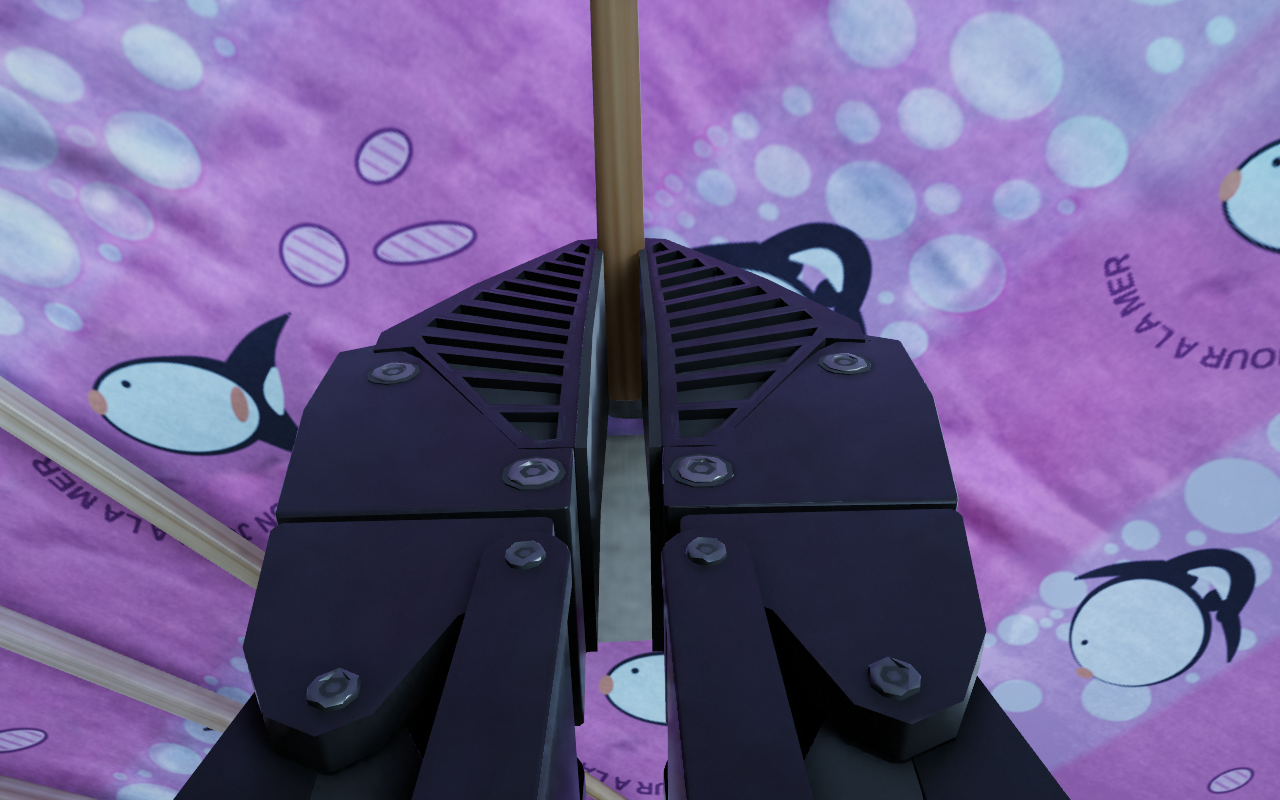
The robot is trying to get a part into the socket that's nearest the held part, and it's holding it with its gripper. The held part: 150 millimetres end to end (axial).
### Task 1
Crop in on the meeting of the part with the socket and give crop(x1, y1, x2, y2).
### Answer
crop(470, 230, 700, 460)
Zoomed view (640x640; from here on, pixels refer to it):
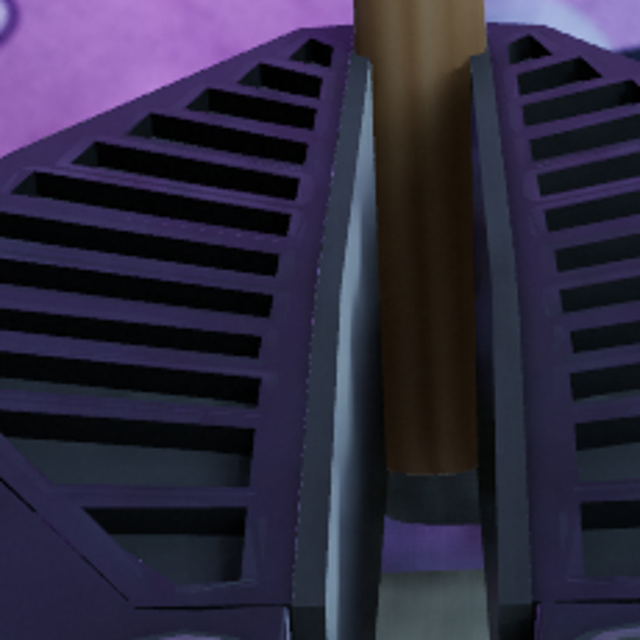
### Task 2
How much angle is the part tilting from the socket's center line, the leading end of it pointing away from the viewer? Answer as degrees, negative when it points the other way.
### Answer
-1
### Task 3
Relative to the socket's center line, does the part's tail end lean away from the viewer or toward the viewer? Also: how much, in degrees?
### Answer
1° away
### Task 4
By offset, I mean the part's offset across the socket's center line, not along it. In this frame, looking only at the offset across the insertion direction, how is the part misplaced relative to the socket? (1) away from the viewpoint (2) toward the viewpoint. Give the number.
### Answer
2
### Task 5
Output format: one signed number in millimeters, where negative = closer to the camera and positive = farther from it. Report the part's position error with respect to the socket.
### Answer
-1.7
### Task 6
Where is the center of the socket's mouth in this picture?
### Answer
[461, 494]
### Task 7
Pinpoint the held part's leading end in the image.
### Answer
[432, 464]
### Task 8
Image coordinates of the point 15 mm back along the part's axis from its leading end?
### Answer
[425, 230]
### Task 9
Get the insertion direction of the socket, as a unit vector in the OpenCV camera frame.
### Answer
[0.02, 0.89, 0.46]
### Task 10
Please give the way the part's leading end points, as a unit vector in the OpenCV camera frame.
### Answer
[0.02, 0.90, 0.44]
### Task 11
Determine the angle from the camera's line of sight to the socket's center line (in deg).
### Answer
62
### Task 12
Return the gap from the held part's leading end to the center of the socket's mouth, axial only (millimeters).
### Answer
3.0
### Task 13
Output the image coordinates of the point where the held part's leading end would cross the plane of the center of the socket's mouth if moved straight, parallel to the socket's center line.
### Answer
[433, 508]
